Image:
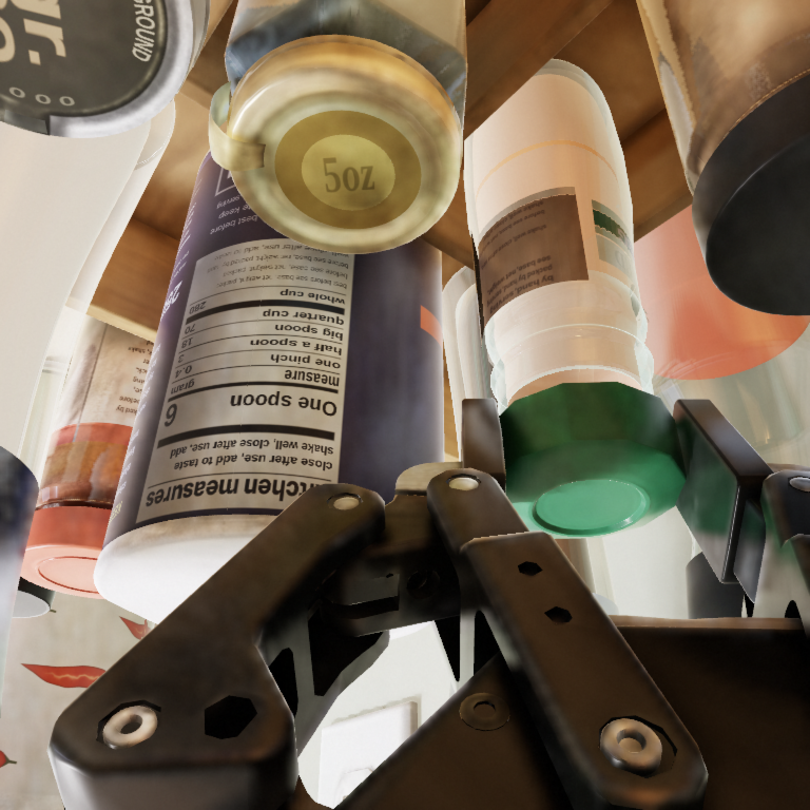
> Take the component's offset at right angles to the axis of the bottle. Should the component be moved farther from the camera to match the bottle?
Yes

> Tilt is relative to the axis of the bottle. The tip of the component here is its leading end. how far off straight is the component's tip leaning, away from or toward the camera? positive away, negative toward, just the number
+5°

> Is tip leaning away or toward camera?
away

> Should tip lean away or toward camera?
toward
